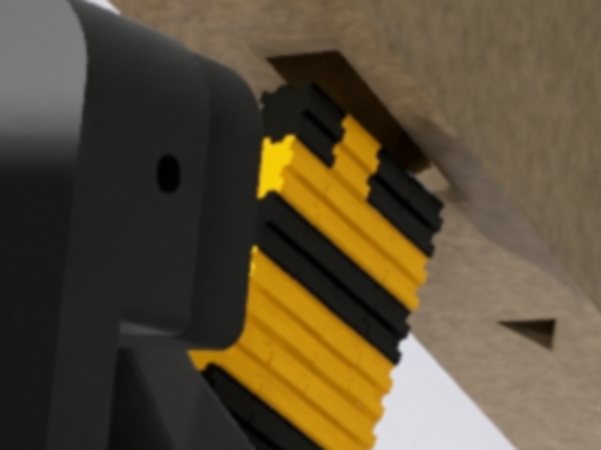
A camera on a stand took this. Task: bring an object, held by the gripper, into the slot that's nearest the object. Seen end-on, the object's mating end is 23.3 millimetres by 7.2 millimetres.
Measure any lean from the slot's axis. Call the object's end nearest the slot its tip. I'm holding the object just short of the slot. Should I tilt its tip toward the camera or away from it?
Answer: Away from the camera.
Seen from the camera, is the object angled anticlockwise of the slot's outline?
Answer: Yes
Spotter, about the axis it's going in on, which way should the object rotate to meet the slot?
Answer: Clockwise
